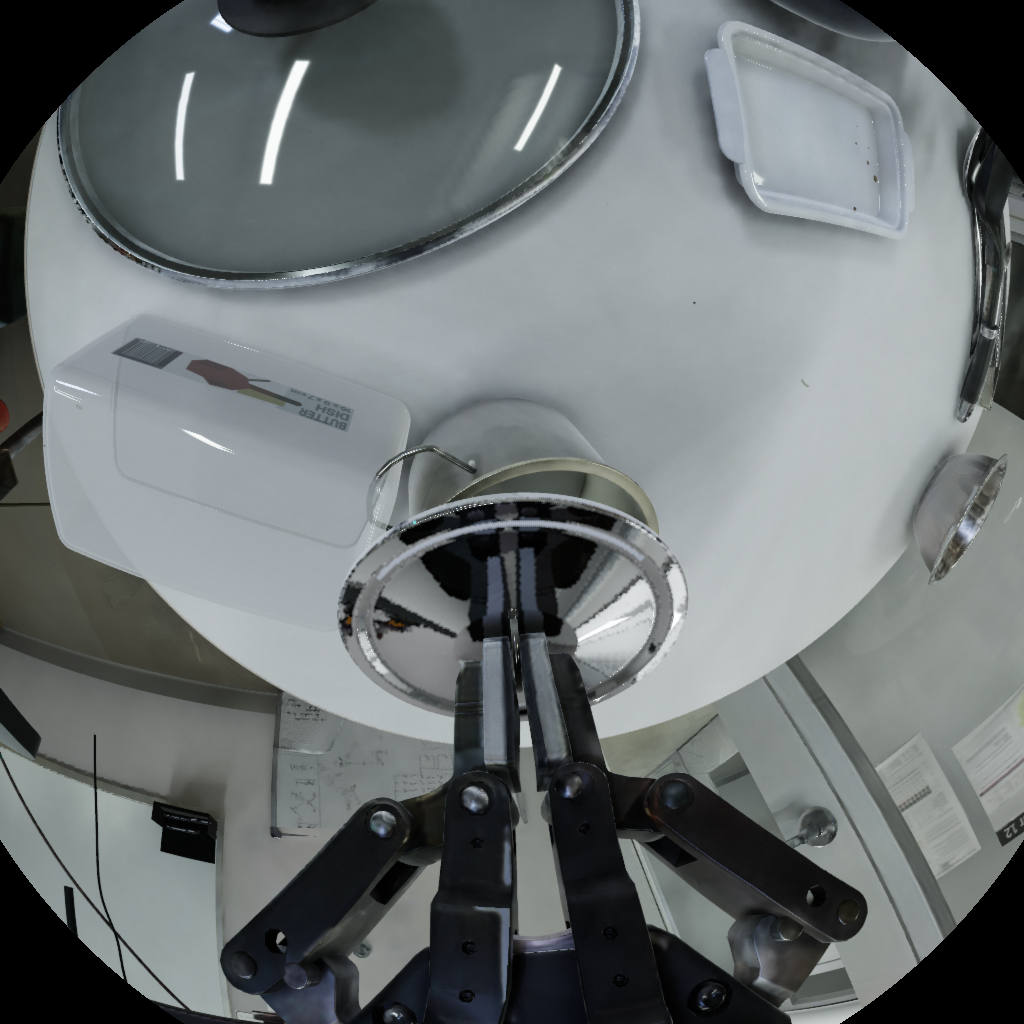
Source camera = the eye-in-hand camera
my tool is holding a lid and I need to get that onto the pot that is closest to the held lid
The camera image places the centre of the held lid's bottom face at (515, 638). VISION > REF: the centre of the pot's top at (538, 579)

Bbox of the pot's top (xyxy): [403, 458, 659, 659]
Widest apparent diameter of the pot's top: 267 px
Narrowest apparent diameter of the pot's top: 188 px
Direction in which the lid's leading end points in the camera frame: [-0.06, -0.59, 0.81]
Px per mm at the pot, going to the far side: 1.9

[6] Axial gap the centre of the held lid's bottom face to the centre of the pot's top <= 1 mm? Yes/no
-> No
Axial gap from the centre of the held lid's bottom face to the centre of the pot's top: 32 mm
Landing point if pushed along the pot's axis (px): (493, 564)

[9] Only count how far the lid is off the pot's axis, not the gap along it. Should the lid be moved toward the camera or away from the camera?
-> away from the camera

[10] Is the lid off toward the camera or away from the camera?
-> toward the camera

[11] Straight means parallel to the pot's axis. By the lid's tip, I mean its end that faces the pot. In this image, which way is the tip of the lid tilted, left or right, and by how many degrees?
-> Right, 9 degrees

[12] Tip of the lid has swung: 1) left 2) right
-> 2

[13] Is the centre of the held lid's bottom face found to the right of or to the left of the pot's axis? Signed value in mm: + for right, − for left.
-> -13
